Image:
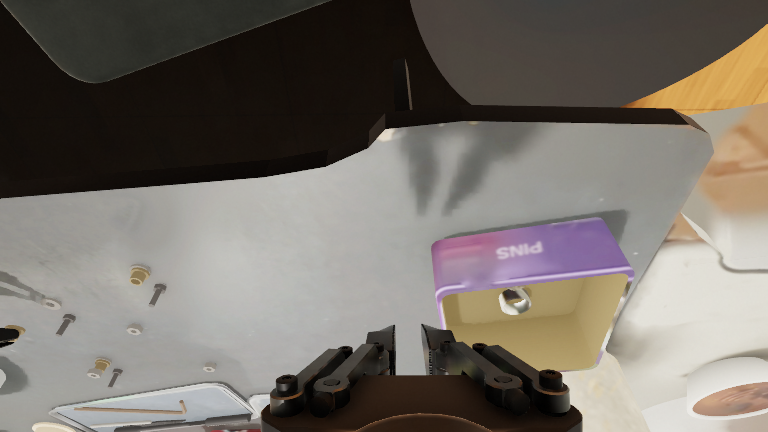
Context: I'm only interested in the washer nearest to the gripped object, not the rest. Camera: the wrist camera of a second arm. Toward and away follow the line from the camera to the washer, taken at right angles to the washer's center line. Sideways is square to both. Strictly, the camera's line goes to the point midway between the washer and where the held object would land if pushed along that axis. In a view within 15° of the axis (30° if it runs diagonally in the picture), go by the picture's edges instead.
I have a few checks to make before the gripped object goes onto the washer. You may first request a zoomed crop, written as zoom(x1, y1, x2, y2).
zoom(0, 280, 100, 380)
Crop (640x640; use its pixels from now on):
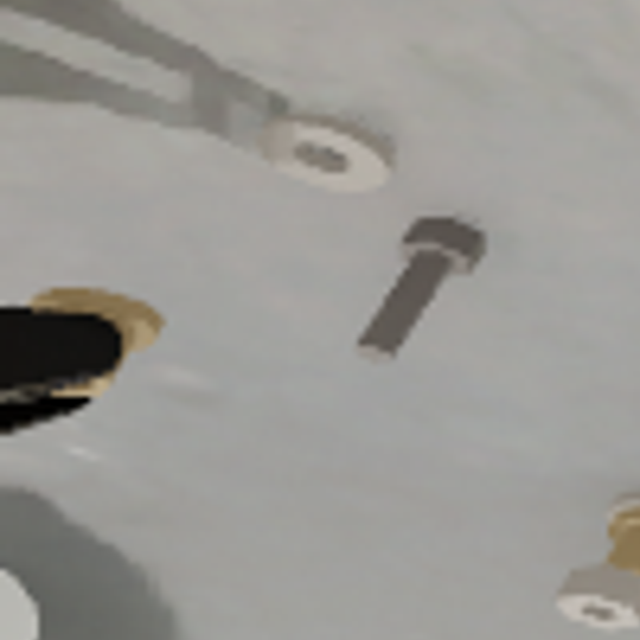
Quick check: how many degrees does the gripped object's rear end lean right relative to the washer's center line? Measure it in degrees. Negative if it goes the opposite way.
7
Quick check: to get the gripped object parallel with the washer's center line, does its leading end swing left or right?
Right
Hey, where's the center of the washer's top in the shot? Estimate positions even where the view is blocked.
(321, 158)
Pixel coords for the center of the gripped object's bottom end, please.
(98, 313)
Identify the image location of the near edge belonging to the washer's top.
(340, 133)
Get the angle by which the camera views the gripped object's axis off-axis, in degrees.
66
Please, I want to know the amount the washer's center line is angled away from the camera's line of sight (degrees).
64
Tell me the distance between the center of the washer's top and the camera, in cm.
46.6 cm
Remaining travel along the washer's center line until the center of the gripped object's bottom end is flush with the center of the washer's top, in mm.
27 mm
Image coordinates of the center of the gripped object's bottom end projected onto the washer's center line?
(197, 330)
